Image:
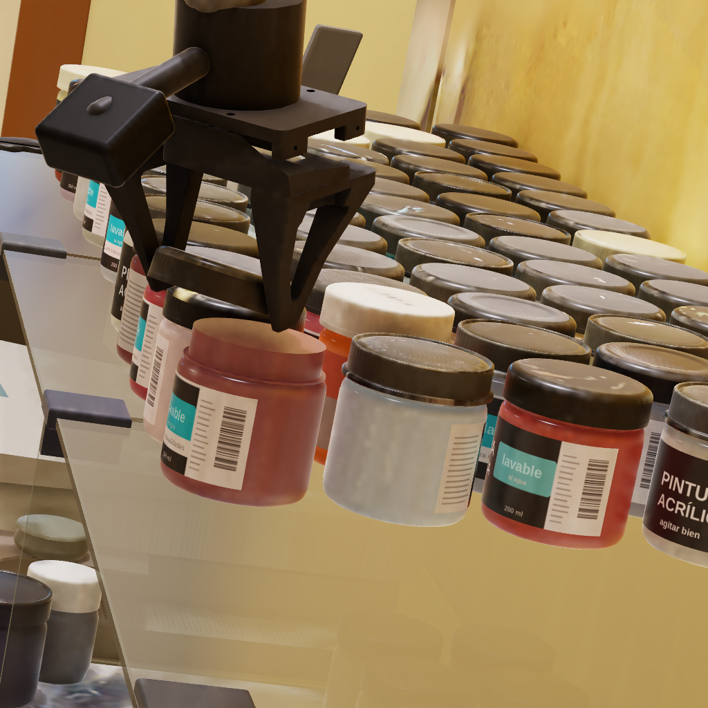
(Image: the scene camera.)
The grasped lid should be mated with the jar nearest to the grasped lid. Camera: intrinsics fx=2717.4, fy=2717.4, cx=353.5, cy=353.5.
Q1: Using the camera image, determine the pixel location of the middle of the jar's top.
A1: [259, 335]

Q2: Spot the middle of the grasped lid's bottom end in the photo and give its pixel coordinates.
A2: [220, 298]

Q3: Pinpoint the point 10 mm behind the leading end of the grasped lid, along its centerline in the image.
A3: [226, 277]

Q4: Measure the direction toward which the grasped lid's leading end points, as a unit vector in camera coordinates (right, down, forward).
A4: [-0.30, 0.95, 0.03]

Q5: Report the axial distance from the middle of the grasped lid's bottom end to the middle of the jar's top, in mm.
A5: 12.6

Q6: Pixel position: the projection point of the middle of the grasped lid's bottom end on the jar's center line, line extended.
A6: [264, 308]

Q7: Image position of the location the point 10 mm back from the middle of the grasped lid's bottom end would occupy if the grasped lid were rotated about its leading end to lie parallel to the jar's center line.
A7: [224, 277]

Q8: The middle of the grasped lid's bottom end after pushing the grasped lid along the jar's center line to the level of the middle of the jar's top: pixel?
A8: [215, 325]

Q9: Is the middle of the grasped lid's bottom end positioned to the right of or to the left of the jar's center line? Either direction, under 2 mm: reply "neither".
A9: left

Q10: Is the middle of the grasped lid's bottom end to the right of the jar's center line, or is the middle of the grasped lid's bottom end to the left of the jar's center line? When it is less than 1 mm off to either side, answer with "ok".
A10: left

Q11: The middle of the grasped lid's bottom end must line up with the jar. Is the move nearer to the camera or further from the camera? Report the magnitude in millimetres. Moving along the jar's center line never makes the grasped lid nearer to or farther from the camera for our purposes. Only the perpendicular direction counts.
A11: Hard to tell from this view: probably between 7.0 mm nearer and 3.0 mm further. I'd look again from closer, or from another side.

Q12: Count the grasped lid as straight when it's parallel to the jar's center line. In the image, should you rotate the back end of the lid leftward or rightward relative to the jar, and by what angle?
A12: Leftward, 7°

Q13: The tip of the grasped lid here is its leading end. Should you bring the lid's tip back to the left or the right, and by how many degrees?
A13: The right, 7°

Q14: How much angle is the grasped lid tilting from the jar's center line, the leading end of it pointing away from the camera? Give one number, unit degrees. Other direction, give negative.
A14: -10

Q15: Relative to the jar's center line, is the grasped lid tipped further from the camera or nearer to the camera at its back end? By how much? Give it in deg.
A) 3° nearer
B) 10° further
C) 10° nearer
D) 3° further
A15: B
